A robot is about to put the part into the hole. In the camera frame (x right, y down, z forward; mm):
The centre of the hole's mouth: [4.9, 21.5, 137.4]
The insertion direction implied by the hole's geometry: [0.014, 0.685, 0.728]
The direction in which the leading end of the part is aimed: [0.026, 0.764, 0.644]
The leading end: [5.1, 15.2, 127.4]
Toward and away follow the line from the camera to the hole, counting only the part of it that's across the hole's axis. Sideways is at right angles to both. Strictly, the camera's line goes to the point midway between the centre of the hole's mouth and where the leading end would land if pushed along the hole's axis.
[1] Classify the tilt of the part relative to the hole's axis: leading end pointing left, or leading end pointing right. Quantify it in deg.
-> Right, 1 deg
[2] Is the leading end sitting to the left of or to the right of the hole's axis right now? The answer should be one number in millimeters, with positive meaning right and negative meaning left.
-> 0.5
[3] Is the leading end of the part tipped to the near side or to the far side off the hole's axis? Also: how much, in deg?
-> Near side, 7 deg
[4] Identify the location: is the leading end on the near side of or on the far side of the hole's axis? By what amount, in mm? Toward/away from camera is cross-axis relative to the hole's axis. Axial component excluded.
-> Near side, 2.2 mm
